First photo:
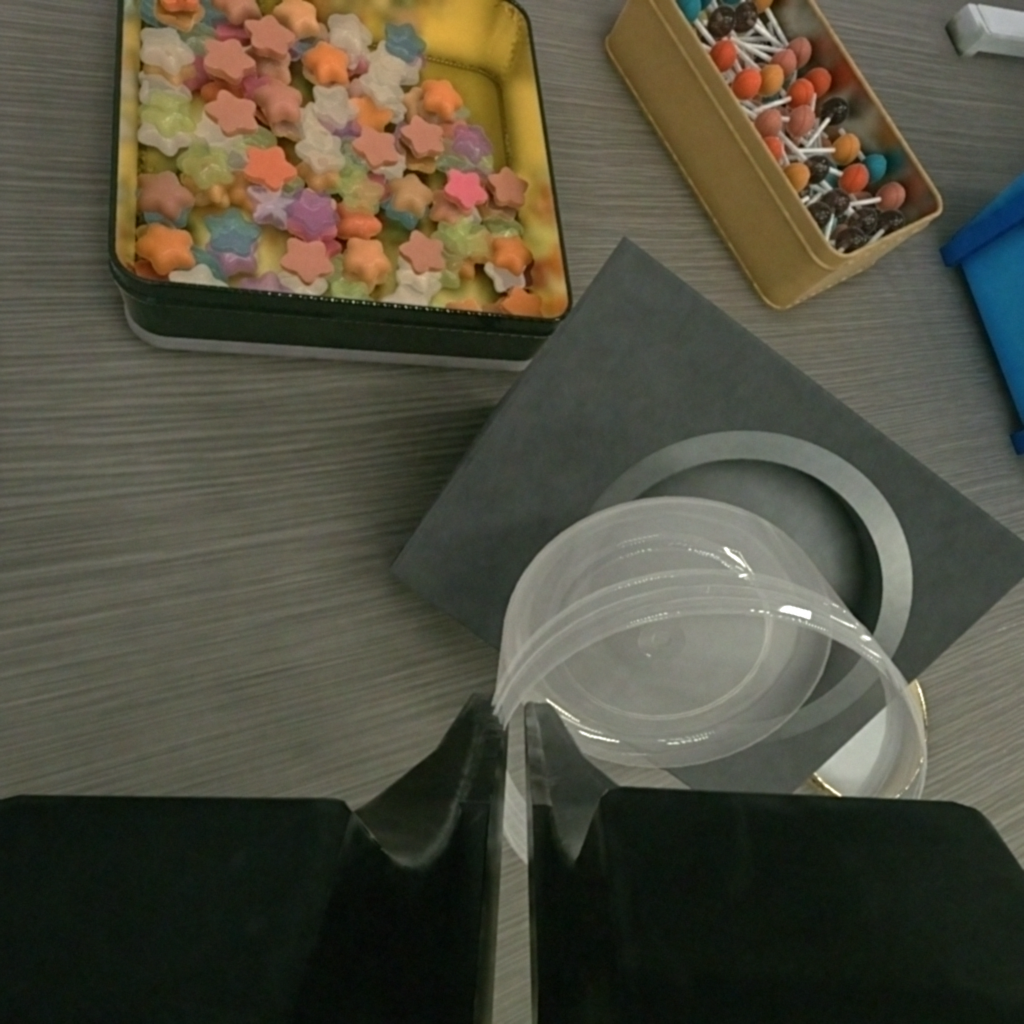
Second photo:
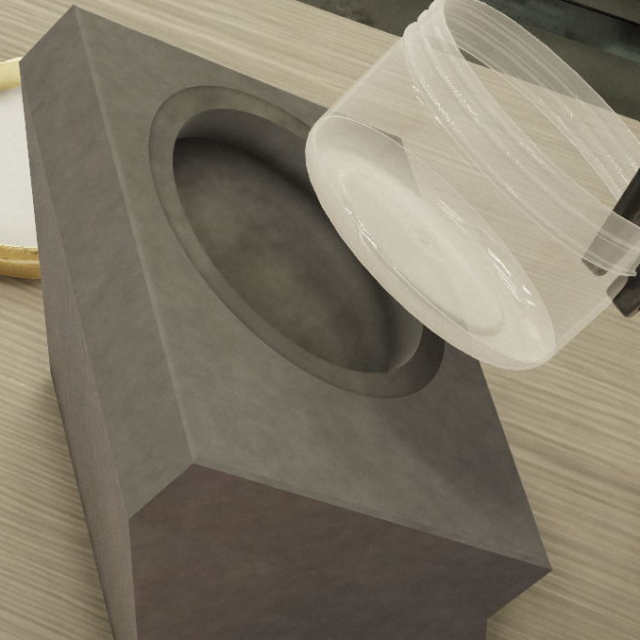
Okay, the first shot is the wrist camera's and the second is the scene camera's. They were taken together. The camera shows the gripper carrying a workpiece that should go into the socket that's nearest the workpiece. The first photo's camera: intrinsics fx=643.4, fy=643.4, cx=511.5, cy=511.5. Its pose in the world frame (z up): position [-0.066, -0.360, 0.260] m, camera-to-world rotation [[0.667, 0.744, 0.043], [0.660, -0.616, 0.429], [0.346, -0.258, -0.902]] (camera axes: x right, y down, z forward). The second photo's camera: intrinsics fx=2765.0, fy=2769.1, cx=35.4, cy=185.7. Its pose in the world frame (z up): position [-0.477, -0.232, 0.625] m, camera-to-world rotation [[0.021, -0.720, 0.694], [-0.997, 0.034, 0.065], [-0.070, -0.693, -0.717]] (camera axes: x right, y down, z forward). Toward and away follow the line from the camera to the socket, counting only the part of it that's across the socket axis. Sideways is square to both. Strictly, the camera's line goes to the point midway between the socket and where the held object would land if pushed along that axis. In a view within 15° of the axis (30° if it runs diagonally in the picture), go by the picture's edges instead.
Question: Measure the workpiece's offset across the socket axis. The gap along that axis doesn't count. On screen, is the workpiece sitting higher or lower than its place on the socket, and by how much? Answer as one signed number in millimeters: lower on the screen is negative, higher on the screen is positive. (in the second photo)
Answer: -22.6 mm
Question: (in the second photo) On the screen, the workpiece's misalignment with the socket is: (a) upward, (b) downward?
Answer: (b) downward
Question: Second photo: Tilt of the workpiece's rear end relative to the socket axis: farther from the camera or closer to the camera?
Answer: farther
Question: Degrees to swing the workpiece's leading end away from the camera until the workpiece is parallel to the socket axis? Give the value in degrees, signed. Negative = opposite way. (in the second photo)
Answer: 10
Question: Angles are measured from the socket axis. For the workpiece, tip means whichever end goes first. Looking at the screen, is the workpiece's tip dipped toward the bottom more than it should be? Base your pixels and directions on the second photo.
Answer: Yes
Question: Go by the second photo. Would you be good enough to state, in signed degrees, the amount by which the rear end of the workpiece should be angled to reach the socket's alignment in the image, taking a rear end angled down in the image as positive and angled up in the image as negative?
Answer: +2°
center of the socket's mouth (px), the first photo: (731, 598)
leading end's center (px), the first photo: (659, 630)
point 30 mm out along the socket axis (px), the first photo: (756, 644)
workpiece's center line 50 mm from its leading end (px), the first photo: (698, 781)
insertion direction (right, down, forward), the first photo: [0.12, -0.25, 0.96]
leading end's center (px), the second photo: (415, 255)
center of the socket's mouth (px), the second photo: (300, 237)
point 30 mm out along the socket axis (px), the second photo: (378, 166)
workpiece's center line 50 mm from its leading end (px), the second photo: (558, 119)
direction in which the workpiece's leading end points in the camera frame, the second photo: [-0.64, 0.67, 0.38]
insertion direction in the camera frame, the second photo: [-0.59, 0.60, 0.54]
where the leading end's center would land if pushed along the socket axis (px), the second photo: (357, 305)
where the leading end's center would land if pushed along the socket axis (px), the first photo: (652, 598)
